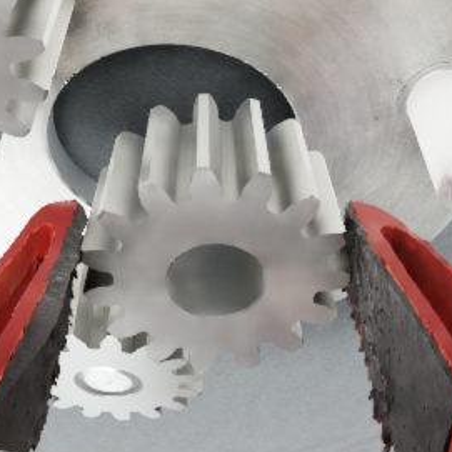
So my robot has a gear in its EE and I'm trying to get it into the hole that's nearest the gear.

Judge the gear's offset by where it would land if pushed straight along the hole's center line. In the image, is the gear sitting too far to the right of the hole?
Yes

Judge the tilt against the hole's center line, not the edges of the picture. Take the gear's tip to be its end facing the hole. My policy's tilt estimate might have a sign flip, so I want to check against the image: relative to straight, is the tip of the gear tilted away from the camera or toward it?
The tip is tilted away from the camera.
